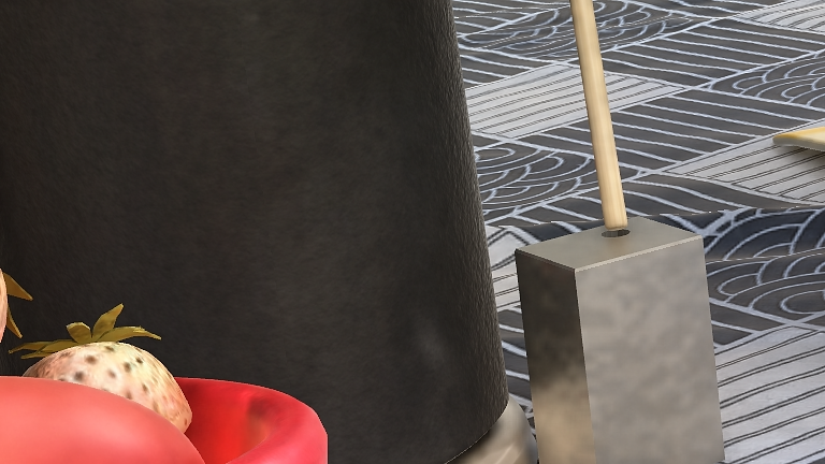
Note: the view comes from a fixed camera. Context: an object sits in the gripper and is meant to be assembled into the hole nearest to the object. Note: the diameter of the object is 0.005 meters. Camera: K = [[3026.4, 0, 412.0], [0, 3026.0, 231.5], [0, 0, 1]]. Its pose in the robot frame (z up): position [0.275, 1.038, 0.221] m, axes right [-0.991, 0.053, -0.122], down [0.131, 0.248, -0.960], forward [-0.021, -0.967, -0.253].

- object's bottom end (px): (616, 228)
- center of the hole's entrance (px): (615, 233)
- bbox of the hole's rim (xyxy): [600, 229, 630, 237]
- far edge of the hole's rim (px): (615, 229)
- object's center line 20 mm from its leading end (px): (602, 138)
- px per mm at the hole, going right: 4.7
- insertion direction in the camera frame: [0.12, 0.96, 0.25]

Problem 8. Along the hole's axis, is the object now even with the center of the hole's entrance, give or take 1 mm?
yes
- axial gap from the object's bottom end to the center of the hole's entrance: 1 mm
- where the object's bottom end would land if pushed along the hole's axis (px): (617, 232)
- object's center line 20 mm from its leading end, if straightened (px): (607, 138)

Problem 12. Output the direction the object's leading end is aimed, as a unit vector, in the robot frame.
[-0.01, 0.43, -0.90]

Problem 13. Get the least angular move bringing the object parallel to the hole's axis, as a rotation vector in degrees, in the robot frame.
[-26, -1, 0]

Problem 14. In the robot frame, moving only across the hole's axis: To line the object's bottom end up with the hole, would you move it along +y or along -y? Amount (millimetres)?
0 mm

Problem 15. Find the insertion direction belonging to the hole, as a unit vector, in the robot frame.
[0.00, 0.00, -1.00]

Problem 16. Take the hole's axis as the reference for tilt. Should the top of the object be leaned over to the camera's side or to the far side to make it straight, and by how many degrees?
To the camera's side, 26 degrees.

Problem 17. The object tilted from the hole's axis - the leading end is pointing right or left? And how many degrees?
3 deg right

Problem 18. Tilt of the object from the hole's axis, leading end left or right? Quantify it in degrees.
3 deg right

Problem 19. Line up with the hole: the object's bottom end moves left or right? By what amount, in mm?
0 mm
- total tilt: 26 deg
